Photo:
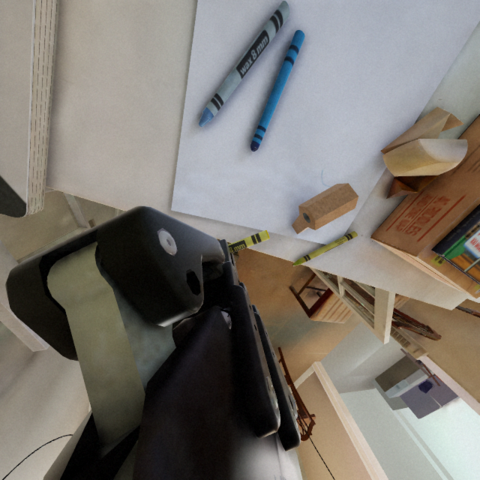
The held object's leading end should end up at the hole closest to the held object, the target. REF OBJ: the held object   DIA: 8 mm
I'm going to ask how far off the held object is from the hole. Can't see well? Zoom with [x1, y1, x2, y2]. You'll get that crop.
[210, 180, 320, 290]
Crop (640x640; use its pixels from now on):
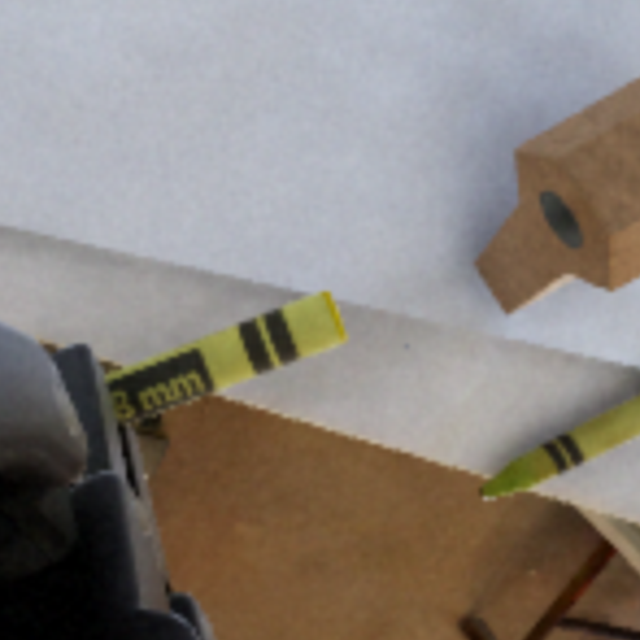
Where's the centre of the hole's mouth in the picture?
(560, 219)
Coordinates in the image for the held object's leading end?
(338, 315)
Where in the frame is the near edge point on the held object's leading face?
(339, 313)
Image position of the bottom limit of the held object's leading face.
(348, 341)
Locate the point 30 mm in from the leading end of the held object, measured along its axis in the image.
(144, 389)
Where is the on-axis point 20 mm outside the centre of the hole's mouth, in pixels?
(441, 287)
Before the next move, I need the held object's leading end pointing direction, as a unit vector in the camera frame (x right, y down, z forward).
[0.92, -0.36, -0.15]
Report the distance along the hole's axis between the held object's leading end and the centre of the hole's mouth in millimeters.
36.2 mm
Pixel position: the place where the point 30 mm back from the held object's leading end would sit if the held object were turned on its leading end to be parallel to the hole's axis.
(155, 418)
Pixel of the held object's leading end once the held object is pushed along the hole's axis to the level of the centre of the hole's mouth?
(566, 186)
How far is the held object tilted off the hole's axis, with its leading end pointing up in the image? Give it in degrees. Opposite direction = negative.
-8.8
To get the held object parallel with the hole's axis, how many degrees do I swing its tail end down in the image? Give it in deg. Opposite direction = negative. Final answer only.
+8.8
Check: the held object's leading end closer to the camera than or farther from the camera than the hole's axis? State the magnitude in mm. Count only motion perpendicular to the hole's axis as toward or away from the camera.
closer, 8.2 mm
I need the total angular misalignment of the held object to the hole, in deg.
10.0°
